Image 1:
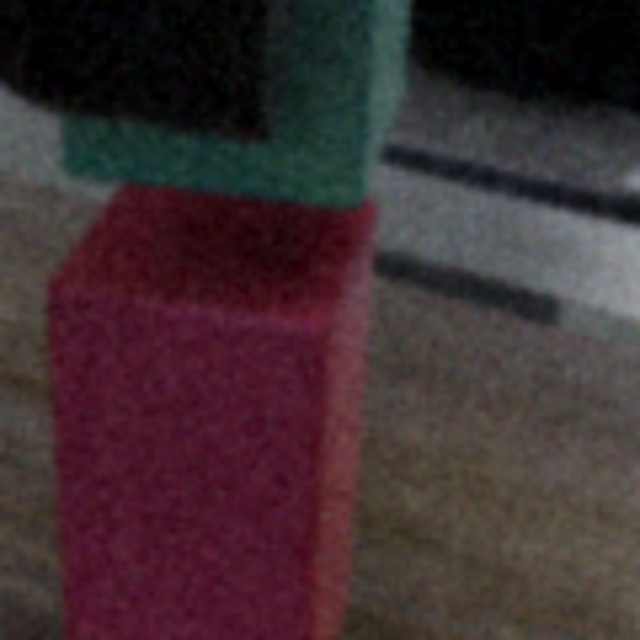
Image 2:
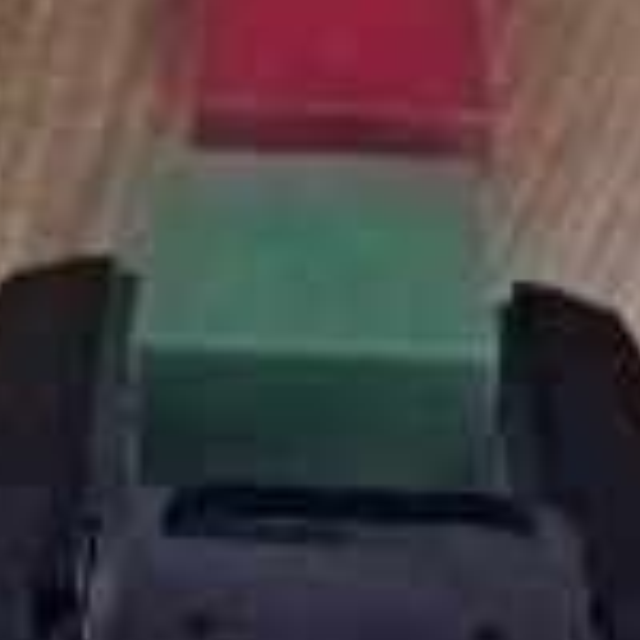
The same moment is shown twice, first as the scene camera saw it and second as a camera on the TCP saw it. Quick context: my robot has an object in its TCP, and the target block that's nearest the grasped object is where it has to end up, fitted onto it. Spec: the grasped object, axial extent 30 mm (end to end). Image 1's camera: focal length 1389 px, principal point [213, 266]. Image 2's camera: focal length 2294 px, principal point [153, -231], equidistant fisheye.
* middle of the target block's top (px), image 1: [221, 235]
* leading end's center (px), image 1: [243, 134]
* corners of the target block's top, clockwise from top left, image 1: [131, 162], [380, 193], [332, 325], [40, 282]
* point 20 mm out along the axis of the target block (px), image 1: [224, 55]
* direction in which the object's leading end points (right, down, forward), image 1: [-0.01, 0.87, 0.50]
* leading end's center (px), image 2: [312, 283]
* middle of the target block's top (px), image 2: [335, 234]
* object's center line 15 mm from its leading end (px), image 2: [310, 380]
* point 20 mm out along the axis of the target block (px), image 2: [331, 356]
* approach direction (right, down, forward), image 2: [0.08, -0.37, 0.93]
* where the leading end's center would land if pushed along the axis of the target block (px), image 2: [315, 219]
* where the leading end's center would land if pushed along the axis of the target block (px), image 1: [241, 228]

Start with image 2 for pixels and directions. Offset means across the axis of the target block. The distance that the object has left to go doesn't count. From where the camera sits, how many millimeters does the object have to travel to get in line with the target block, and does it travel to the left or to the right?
2 mm, to the right

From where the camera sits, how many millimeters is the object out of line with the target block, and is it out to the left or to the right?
2 mm, to the left

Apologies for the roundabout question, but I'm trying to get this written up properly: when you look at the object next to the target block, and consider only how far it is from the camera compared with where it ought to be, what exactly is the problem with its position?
It's too close to the camera

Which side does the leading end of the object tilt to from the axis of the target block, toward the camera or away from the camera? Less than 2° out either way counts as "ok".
ok

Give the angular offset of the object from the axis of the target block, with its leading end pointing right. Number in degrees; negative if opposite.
-1

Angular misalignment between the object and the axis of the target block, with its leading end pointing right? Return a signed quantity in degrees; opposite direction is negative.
-1

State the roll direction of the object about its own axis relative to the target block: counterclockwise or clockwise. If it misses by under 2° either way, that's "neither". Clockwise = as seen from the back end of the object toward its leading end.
neither
